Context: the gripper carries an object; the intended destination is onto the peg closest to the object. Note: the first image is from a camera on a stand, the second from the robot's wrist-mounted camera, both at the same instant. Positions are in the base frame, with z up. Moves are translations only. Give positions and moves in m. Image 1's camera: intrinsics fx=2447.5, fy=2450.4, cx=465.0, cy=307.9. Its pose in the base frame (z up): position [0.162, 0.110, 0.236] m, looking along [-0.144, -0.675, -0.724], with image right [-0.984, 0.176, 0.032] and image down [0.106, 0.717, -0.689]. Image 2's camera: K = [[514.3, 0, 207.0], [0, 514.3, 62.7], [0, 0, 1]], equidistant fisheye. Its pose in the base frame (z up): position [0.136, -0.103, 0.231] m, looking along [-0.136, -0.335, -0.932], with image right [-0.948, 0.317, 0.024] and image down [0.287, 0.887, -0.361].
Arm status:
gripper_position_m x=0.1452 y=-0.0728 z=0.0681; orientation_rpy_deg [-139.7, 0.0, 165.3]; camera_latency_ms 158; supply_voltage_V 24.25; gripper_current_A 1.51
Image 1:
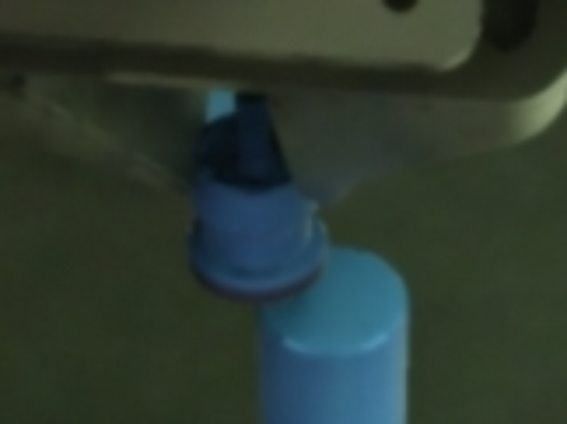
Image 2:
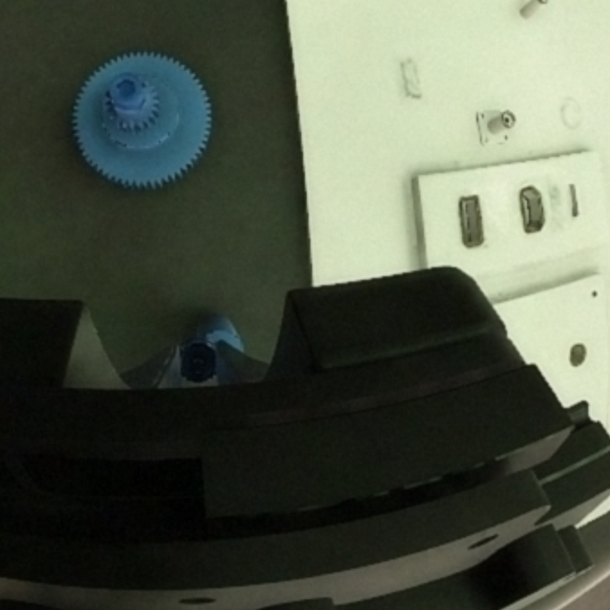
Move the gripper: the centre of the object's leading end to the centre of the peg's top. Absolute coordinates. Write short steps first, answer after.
Now at x=0.1452 y=-0.0728 z=0.0681
Move by x=-0.0074 y=0.0020 z=-0.0047
x: 0.1452 - 0.0074 = 0.1378
y: -0.0728 + 0.0020 = -0.0708
z: 0.0681 - 0.0047 = 0.0634
Final answer: x=0.1378 y=-0.0708 z=0.0634
